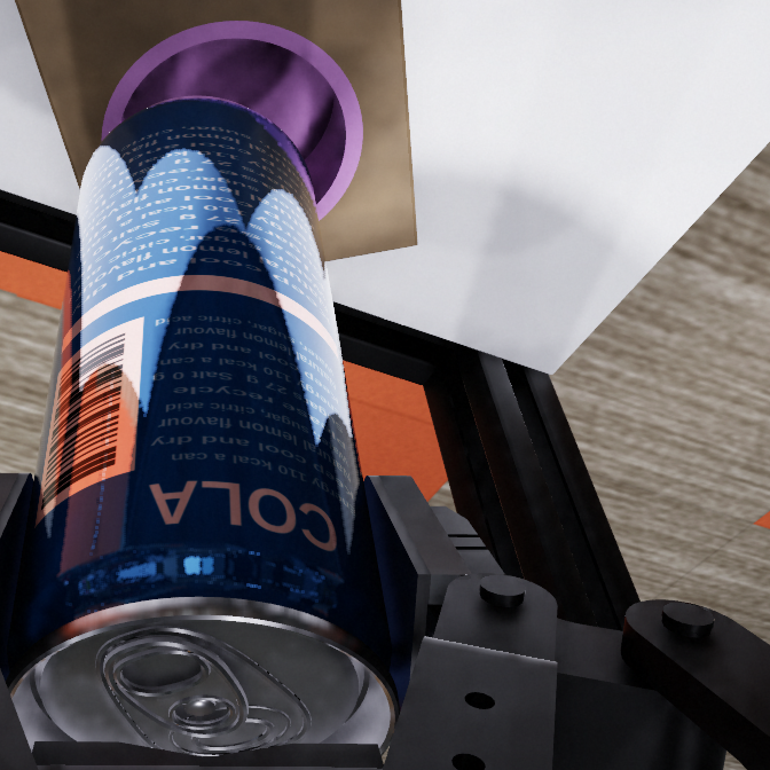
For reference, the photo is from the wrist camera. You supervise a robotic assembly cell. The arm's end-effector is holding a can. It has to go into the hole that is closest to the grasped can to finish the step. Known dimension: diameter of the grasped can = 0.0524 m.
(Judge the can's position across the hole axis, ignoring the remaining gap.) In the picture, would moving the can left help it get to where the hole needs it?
No
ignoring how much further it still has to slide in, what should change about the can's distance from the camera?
make it closer
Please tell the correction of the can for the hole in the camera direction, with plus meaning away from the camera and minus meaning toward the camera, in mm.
-1.2 mm
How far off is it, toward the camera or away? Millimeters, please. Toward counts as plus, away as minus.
-1.2 mm
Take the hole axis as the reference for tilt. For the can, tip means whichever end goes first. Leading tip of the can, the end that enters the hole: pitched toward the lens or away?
Away
